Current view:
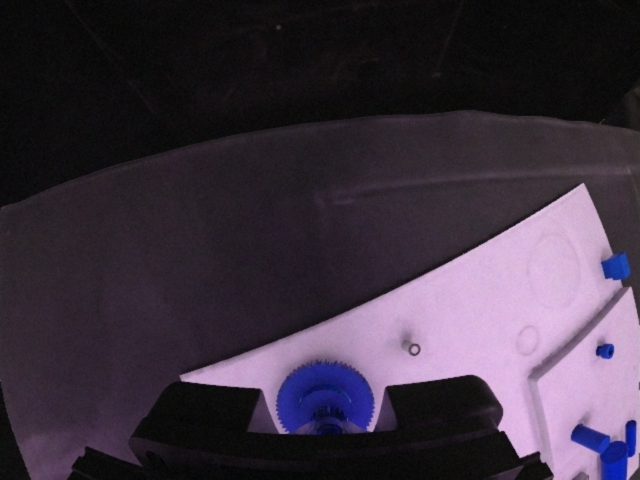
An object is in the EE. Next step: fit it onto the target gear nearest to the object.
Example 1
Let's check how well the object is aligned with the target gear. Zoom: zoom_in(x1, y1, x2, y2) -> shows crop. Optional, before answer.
zoom_in(250, 360, 370, 480)
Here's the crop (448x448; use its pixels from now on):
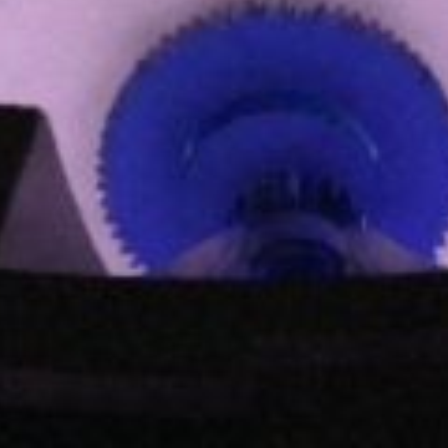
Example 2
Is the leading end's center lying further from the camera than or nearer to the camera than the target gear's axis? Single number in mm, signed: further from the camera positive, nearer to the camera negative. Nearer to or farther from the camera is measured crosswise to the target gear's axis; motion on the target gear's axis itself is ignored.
4
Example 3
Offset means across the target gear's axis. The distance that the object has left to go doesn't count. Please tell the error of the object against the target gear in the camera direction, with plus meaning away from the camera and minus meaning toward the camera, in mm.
+4 mm
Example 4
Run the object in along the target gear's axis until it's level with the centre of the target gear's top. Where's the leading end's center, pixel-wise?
[294, 224]
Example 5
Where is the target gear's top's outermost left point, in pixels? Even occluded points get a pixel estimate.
[175, 202]
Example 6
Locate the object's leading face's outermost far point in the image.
[294, 286]
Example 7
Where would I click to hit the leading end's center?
[294, 227]
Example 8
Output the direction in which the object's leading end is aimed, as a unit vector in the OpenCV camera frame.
[0.01, 0.18, 0.98]
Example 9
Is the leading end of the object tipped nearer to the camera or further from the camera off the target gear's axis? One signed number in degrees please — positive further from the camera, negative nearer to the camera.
-1
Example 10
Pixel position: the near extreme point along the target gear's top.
[280, 107]
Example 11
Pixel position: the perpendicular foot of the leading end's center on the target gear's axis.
[281, 206]
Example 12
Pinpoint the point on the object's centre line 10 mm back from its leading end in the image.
[295, 254]
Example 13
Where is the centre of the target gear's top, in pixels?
[281, 203]
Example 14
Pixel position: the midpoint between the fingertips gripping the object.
[291, 247]
